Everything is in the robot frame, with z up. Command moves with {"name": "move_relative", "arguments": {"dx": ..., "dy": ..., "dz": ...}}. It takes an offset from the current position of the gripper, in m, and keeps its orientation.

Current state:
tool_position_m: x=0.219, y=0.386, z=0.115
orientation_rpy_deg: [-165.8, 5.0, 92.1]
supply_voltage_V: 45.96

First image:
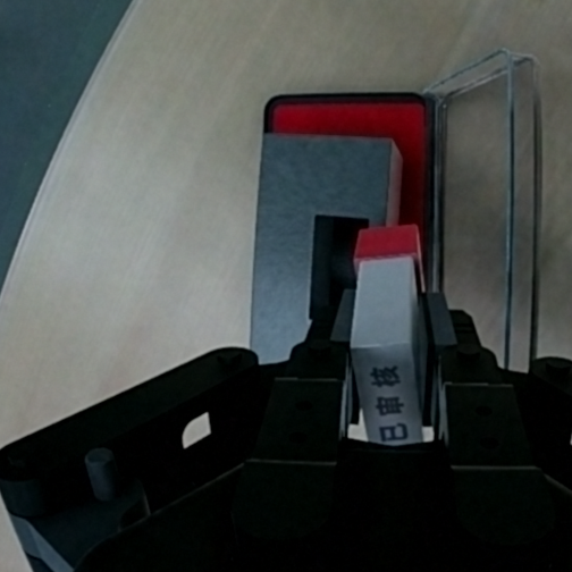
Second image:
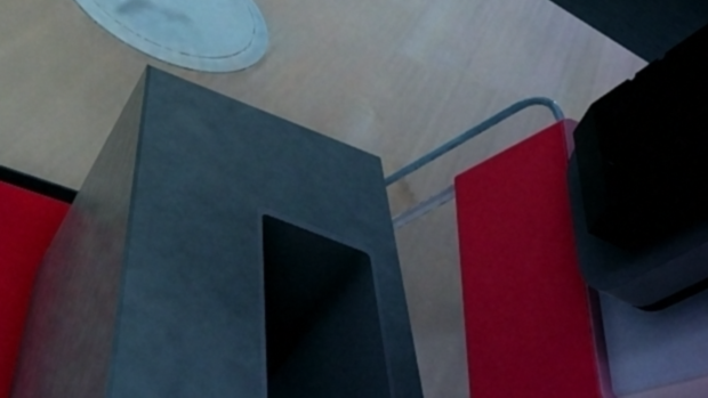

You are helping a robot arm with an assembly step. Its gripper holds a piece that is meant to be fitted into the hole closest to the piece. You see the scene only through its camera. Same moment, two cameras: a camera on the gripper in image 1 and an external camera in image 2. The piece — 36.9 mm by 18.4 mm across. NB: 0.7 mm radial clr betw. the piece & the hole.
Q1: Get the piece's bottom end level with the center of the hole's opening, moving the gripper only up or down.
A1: {"name": "move_relative", "arguments": {"dx": 0.000, "dy": 0.000, "dz": -0.016}}

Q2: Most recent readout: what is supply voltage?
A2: 45.96 V
